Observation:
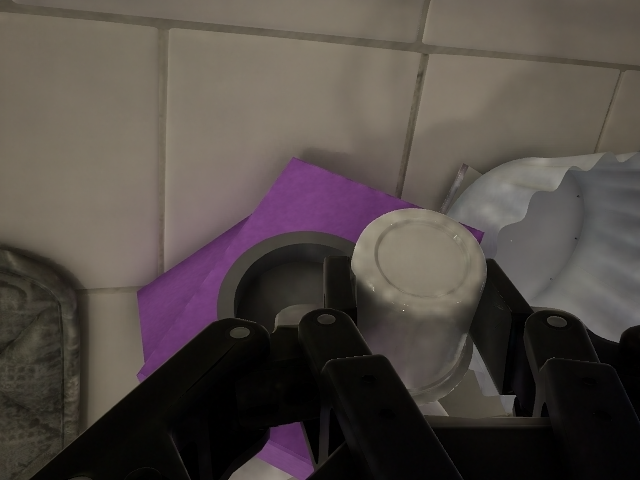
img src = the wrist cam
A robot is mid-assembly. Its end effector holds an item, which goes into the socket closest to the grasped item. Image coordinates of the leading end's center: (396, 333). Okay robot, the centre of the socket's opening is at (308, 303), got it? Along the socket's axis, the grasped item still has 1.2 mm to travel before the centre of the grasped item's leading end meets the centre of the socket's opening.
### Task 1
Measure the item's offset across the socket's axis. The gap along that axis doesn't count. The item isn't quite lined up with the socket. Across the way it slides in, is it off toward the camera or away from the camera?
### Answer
toward
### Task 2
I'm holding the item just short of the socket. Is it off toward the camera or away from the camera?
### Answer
It's off toward the camera.
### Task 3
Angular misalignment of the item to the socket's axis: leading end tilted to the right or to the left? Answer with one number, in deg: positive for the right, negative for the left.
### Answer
1
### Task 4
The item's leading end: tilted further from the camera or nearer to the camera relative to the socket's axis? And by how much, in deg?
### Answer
0 degrees
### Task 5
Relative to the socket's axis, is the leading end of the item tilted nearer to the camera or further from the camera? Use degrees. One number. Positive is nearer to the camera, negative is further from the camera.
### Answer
0
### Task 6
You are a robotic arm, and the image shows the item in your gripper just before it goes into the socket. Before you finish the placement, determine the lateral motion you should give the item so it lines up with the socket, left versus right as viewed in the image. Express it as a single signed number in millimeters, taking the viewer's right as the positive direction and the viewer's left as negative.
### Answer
-30.4 mm
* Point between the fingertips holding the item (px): (406, 285)
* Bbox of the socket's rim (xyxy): [233, 243, 382, 374]
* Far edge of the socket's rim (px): (324, 245)
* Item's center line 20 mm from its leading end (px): (406, 303)
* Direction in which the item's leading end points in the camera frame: [-0.05, 0.59, 0.81]
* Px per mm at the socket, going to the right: 3.0
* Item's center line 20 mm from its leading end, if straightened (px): (407, 303)
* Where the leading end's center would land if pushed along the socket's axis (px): (395, 335)
